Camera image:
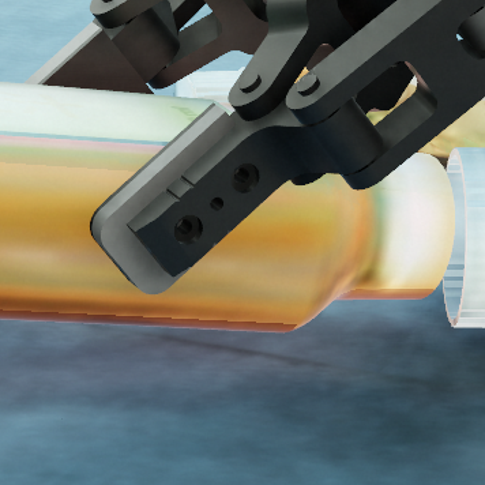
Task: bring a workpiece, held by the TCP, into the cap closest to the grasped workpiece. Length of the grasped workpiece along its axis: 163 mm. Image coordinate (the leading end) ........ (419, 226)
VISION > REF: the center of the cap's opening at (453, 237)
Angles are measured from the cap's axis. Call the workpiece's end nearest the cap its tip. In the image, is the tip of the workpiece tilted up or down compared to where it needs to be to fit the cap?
down
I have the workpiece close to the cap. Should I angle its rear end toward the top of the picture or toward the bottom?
Bottom
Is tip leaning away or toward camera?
away
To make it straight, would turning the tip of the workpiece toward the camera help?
Yes
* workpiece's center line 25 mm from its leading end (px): (320, 220)
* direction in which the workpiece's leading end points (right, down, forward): [0.88, 0.06, 0.47]
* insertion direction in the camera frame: [0.99, 0.01, 0.13]
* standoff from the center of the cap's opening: 0.7 cm
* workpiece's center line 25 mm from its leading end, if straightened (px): (309, 225)
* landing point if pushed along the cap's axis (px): (452, 226)
